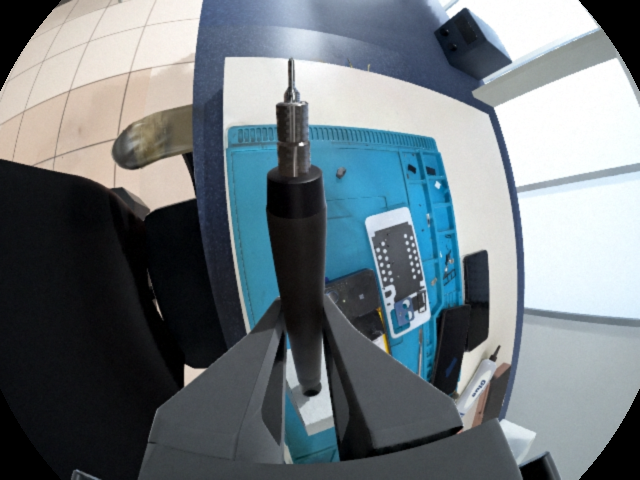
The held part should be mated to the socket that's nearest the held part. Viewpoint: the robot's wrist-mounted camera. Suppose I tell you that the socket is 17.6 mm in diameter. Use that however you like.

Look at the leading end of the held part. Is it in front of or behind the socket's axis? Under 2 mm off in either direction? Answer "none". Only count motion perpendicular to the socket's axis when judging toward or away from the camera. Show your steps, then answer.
Leading end at (309,377), socket at (310,386)
Gap along the axis ≈ 19.1 mm
Pushed straight in, it lands at (310,387)
Its miss has a component of 0.5 px toward the viewer
Scale that way ≈ 1.13 px/mm
Offset = 0.5 / 1.13 = 0.4 mm
Final answer: none
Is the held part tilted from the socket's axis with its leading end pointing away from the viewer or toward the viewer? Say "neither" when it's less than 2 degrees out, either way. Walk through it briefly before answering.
If it were straight, the held part would be seen about 24° from end-on
It's seen about 20° from end-on
Its rear end leans 24 - 20 = 4° toward the viewer, so its leading end points away from the viewer
Final answer: away
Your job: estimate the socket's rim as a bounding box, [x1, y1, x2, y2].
[299, 376, 321, 396]
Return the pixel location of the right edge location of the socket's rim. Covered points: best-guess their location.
(321,385)
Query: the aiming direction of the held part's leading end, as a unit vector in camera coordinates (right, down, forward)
[-0.01, 0.79, 0.61]
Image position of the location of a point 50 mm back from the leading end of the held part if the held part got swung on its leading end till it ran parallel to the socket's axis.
(305,341)
